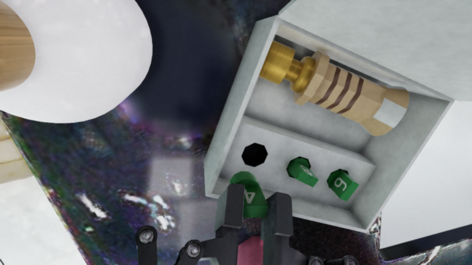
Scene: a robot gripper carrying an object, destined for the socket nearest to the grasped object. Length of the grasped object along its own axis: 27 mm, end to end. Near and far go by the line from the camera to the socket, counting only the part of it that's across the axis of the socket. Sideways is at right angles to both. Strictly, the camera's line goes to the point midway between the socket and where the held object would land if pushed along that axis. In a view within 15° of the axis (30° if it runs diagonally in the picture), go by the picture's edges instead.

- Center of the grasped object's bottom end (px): (242, 181)
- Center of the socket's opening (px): (254, 155)
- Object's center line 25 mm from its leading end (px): (250, 209)
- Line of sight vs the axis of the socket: 29°
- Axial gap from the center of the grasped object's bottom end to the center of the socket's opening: 31.6 mm
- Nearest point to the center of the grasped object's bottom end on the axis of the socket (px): (266, 179)
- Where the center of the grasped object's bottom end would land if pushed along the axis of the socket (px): (234, 157)
